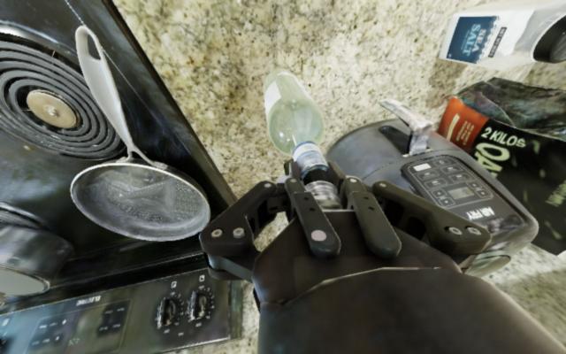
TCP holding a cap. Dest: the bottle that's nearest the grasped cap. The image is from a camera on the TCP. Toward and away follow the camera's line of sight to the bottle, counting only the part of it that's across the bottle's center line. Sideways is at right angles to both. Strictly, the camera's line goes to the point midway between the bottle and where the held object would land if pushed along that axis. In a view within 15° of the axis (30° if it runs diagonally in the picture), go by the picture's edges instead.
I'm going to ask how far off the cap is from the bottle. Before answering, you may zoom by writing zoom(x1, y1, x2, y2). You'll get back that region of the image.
zoom(260, 130, 360, 230)
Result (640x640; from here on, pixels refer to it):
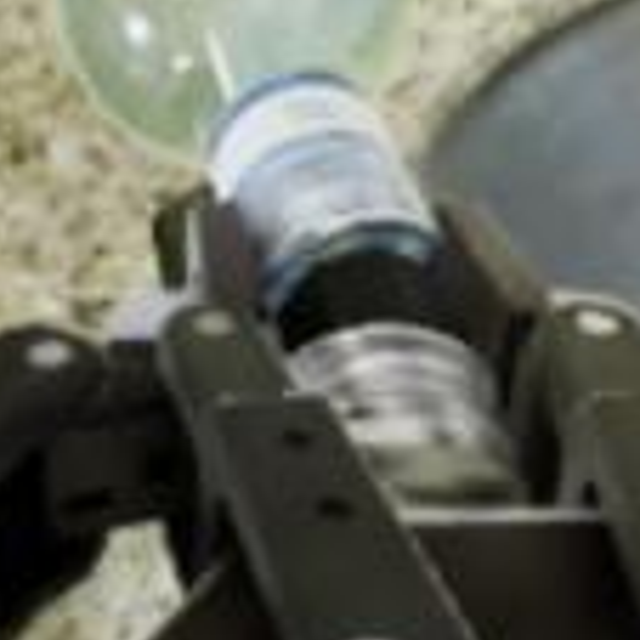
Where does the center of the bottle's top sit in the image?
(388, 387)
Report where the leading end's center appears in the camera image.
(371, 409)
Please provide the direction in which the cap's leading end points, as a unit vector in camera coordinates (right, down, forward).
[-0.01, -0.66, 0.75]
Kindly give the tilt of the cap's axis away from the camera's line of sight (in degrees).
48.0 degrees
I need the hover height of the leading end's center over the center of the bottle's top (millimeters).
6.5 mm
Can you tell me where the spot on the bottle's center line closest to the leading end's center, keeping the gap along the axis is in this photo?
(402, 424)
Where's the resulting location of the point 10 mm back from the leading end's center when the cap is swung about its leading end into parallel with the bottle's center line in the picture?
(394, 471)
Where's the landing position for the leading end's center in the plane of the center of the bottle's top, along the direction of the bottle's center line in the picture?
(358, 372)
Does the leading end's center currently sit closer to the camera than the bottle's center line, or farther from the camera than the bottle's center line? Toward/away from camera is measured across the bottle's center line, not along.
closer
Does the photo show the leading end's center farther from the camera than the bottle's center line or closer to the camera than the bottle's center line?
closer
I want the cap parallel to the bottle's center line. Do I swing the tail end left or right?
right
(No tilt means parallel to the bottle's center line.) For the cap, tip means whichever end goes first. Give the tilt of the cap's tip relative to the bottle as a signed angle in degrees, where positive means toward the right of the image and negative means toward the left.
+6.0°
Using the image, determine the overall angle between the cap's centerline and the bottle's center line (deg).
6.4 degrees
